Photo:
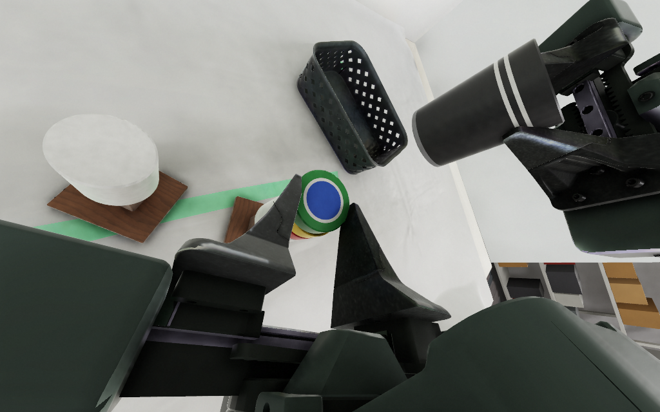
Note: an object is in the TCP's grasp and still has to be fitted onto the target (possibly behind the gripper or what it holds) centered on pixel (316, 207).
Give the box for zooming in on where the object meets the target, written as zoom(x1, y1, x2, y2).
zoom(250, 150, 360, 260)
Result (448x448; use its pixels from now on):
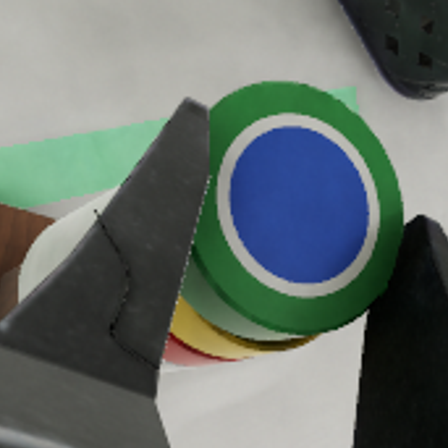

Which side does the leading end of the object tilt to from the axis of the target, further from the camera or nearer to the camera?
further

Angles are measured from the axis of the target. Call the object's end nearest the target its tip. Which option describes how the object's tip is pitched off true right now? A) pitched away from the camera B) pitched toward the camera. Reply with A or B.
A

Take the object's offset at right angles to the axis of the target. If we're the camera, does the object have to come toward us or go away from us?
away from us

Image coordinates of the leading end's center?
[263, 219]

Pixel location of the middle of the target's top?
[269, 233]

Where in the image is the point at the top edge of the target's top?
[227, 122]

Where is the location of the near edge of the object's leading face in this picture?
[157, 258]

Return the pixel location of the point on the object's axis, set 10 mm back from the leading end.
[292, 207]

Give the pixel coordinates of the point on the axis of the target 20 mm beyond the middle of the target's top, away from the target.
[342, 207]

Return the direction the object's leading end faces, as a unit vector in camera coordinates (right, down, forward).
[-0.52, 0.18, 0.84]

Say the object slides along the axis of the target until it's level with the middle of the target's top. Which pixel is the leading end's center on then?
[254, 223]

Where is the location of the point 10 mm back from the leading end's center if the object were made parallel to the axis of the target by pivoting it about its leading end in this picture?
[299, 205]
